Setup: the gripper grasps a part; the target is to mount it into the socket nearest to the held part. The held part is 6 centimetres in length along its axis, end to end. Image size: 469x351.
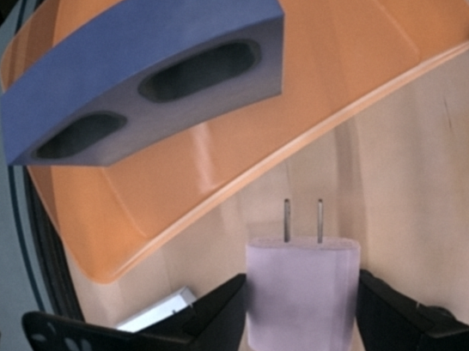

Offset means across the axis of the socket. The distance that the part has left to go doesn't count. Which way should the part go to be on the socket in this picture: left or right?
left
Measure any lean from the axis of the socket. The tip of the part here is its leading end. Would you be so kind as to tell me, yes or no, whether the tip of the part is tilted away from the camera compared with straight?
Yes
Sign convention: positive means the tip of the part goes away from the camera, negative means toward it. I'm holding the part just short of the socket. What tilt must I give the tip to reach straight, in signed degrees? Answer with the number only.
-3
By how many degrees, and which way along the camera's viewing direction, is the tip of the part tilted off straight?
3° away from the camera
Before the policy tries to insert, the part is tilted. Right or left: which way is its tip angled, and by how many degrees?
Right, 18 degrees
